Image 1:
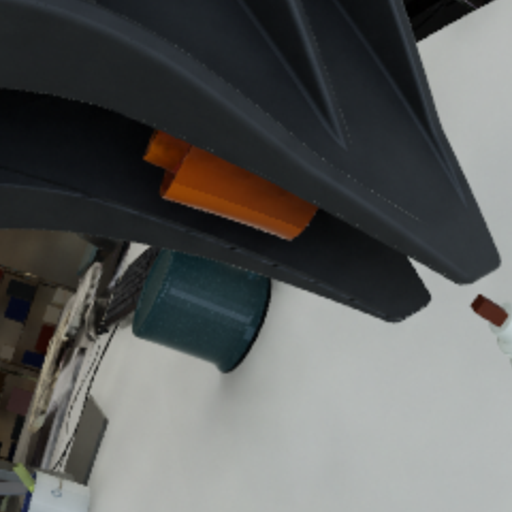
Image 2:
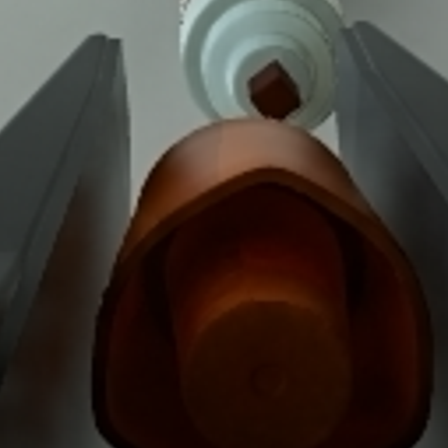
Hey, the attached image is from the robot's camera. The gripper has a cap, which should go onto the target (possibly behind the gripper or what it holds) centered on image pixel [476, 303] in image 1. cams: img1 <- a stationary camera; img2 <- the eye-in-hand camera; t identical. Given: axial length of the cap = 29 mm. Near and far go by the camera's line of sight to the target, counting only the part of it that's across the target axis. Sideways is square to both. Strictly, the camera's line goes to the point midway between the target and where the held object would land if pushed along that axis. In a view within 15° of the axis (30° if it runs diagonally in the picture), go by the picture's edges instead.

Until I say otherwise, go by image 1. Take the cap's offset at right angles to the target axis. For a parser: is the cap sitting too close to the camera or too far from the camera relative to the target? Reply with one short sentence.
It is too close to the camera.
